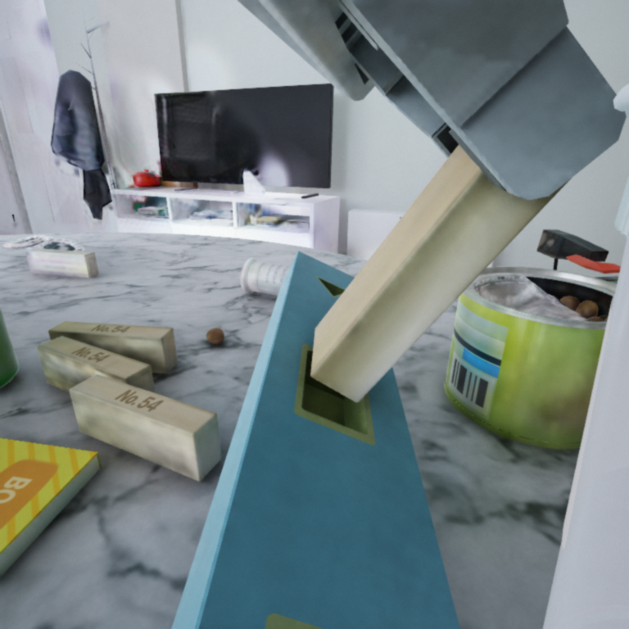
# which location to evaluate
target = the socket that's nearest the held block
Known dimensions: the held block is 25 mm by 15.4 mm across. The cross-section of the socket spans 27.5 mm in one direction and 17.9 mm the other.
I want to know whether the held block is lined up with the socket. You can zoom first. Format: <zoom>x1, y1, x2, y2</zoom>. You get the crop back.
<zoom>200, 70, 580, 450</zoom>
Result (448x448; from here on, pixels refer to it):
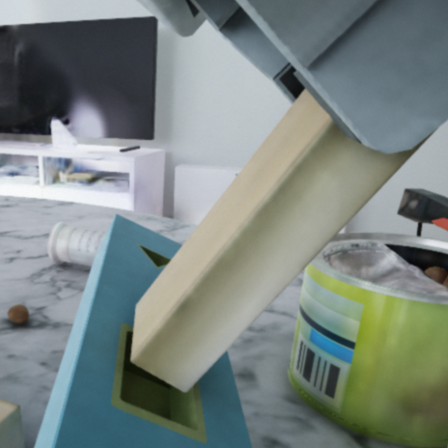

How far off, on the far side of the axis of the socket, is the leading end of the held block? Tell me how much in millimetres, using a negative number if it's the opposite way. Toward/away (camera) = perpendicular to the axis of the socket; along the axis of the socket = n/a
8.0

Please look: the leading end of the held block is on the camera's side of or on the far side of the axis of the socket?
Far side

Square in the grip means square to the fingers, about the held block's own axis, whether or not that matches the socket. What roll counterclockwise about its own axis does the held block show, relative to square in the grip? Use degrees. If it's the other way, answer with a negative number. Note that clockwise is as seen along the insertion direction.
9

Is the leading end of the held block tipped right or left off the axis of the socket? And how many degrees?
9° left

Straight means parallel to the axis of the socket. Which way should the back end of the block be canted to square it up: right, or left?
It should be canted left.

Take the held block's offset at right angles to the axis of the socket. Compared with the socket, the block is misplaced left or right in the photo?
Left

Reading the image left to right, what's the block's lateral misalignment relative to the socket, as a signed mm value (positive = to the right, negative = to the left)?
-3.7 mm
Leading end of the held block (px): (158, 346)
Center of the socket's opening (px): (159, 375)
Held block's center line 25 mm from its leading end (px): (222, 271)
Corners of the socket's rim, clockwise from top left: (127, 330), (189, 356), (198, 431), (119, 399)
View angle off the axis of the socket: 59°
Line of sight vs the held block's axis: 62°
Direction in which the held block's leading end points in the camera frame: [-0.55, 0.72, 0.42]
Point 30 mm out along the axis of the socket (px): (225, 267)
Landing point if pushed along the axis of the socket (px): (154, 352)
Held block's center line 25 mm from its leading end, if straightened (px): (208, 261)
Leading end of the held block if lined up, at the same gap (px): (163, 369)
